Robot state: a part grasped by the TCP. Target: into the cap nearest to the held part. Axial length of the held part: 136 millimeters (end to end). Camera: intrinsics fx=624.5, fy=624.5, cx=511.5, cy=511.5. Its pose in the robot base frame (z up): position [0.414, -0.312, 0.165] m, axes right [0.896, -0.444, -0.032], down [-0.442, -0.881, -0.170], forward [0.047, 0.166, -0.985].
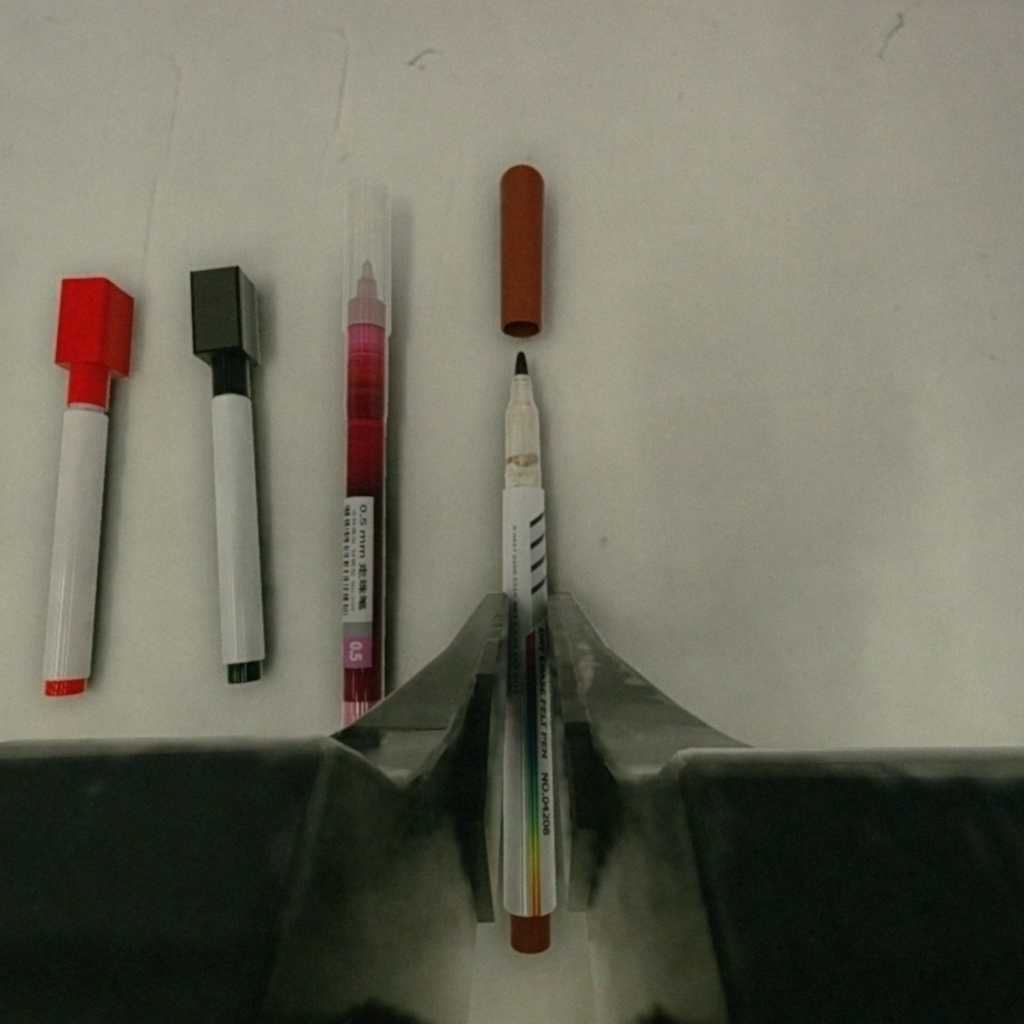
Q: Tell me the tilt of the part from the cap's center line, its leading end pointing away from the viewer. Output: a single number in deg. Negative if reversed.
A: 3

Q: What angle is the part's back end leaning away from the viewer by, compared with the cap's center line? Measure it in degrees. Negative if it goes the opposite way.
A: -3

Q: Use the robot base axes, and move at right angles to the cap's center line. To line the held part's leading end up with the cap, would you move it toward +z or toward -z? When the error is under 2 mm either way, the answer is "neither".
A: neither

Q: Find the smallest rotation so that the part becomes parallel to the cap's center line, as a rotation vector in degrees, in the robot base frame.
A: [3, -1, -1]

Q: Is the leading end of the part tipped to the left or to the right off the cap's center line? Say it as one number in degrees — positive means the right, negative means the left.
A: -1

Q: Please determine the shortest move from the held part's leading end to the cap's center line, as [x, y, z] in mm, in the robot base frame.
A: [0.1, -0.1, 0.5]
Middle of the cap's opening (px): (521, 329)
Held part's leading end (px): (521, 351)
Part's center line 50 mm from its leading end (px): (523, 545)
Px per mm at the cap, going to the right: 3.9
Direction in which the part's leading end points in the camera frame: [-0.01, -0.98, 0.19]
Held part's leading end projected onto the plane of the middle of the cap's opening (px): (521, 330)
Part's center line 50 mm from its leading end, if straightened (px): (520, 546)
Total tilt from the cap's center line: 3 degrees
